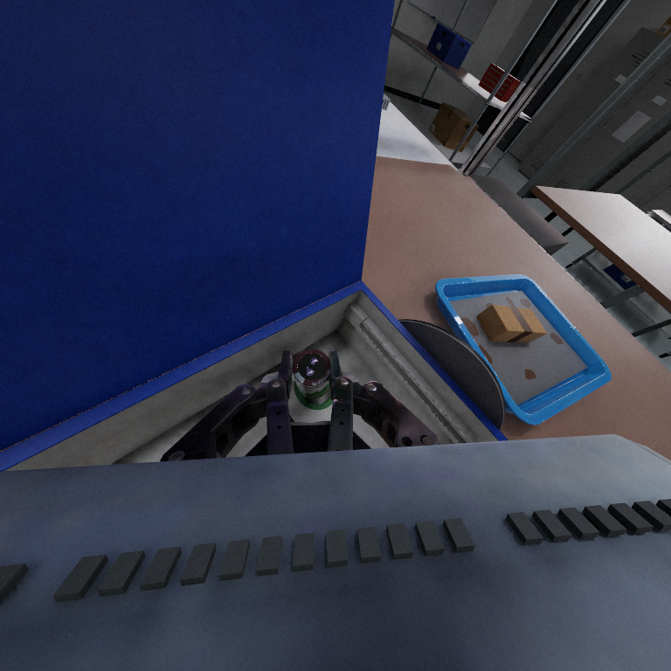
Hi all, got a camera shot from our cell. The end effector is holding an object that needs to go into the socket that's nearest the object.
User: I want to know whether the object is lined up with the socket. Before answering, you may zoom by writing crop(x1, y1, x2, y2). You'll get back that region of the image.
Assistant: crop(260, 340, 360, 440)
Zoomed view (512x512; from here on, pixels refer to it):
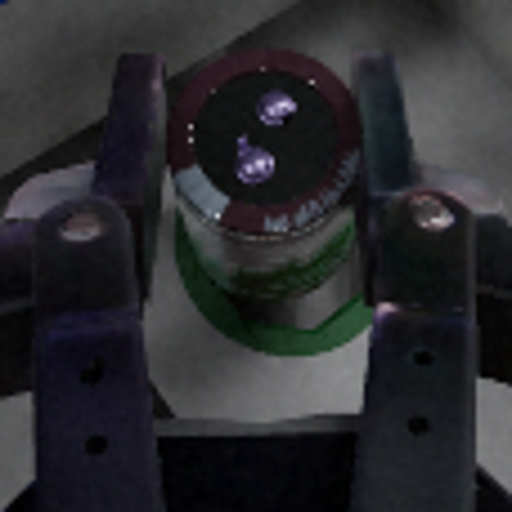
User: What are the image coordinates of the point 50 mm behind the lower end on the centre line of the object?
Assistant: [264, 126]
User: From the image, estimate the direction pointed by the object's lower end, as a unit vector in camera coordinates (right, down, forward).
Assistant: [-0.06, 0.47, 0.88]
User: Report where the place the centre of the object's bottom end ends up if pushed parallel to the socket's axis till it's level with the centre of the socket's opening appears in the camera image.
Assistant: [265, 233]
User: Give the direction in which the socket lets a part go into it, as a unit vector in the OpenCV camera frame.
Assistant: [-0.32, 0.49, 0.81]
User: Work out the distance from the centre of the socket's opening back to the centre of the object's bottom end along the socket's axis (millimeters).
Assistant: 6 mm
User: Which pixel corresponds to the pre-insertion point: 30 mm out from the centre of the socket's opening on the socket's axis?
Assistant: [333, 185]
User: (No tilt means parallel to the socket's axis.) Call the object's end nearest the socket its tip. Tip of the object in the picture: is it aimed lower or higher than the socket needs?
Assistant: higher
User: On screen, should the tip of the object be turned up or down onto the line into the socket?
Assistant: down
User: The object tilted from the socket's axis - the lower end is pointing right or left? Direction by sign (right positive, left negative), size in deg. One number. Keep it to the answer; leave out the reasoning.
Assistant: 15
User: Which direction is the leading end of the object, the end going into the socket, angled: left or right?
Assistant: right
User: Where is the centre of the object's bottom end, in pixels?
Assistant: [273, 222]
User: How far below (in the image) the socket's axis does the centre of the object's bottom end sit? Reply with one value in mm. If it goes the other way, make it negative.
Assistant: -1
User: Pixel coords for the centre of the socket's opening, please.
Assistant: [288, 240]
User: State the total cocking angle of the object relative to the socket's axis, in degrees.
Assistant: 16°
